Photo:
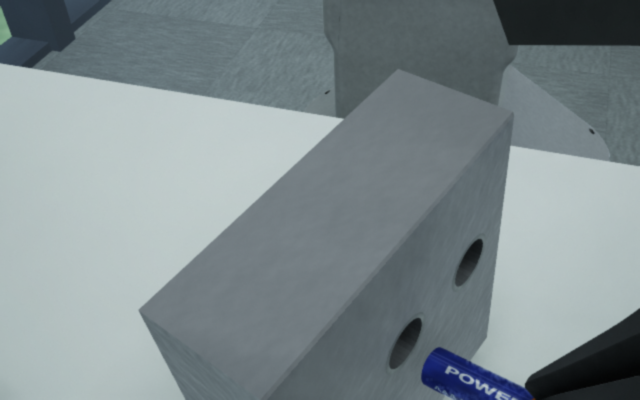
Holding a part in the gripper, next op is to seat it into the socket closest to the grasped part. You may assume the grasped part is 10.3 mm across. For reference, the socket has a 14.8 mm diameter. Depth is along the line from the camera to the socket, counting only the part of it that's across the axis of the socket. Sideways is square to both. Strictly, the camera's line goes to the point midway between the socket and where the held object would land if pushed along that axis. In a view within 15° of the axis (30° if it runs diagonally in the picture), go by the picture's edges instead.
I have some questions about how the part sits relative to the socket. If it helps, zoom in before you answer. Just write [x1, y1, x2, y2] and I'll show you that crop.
[340, 230, 510, 400]
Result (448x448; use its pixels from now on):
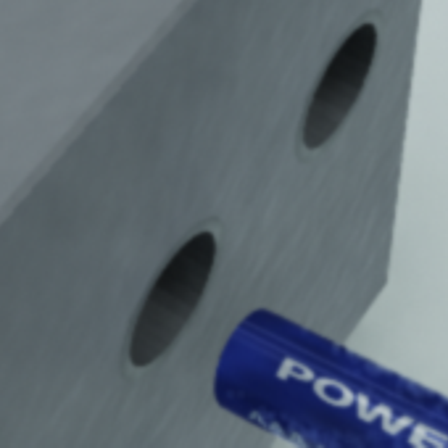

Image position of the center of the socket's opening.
(173, 299)

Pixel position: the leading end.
(238, 355)

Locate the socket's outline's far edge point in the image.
(192, 311)

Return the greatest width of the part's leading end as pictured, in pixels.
107 px

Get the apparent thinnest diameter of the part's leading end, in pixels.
47 px

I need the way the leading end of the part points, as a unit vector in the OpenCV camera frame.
[-0.73, -0.27, 0.63]

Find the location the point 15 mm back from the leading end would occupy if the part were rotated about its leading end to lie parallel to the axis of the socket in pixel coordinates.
(376, 438)

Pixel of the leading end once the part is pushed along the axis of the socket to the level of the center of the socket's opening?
(175, 317)

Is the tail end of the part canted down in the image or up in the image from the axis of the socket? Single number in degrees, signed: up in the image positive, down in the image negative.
4

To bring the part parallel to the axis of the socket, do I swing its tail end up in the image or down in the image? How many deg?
Down, 4 deg

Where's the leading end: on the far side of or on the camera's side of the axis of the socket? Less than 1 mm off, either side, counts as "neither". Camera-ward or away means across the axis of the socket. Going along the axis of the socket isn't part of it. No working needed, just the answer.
Far side

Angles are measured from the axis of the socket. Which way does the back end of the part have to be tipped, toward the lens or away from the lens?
Away from the lens

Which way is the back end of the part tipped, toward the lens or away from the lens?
Toward the lens
